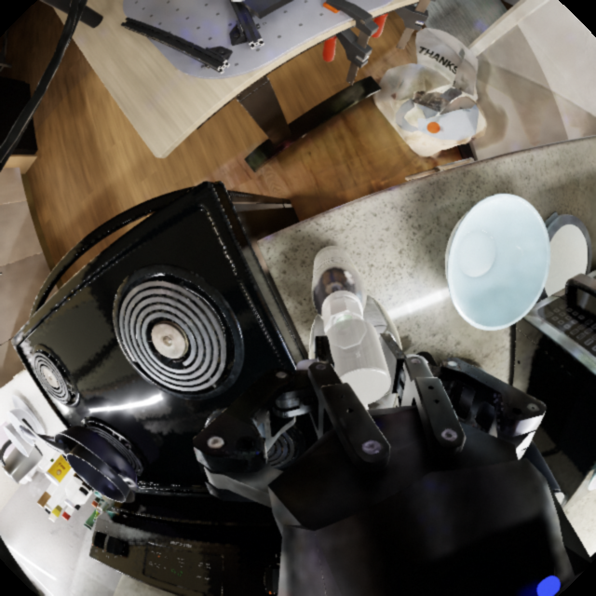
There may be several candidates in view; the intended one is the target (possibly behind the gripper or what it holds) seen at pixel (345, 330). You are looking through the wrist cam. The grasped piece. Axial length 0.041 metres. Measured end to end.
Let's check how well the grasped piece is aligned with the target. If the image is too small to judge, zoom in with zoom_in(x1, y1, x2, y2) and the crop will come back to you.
zoom_in(290, 290, 420, 420)
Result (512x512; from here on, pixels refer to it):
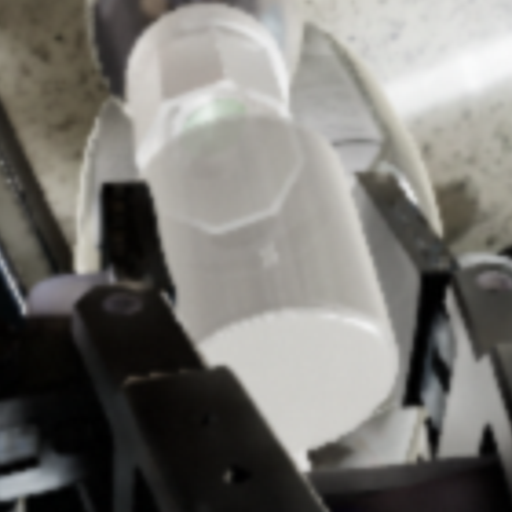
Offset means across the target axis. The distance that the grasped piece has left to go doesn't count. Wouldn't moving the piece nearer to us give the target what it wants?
Yes
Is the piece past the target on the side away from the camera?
Yes
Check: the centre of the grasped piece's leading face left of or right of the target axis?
right
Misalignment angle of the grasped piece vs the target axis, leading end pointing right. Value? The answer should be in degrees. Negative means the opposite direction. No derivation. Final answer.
-1.3
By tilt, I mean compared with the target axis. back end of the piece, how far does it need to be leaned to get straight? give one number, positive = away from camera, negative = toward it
-12.5°
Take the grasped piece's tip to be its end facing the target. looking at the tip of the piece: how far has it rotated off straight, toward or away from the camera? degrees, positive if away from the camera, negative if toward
-12.5°
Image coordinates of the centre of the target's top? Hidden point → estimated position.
(221,159)
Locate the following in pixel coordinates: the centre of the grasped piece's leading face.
(239,200)
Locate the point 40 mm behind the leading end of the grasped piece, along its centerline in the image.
(282,386)
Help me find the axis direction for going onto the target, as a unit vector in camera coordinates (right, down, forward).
[0.07, -0.33, 0.94]
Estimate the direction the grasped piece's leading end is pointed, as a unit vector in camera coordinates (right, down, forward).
[0.00, -0.52, 0.85]
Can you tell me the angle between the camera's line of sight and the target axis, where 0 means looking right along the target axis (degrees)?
26.8°
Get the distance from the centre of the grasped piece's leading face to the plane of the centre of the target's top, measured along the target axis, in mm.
12 mm
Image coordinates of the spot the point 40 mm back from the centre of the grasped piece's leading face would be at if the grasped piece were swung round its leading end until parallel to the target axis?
(267,342)
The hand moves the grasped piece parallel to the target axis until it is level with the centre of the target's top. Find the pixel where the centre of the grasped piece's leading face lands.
(232,168)
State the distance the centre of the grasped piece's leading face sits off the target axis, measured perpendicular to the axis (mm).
3 mm
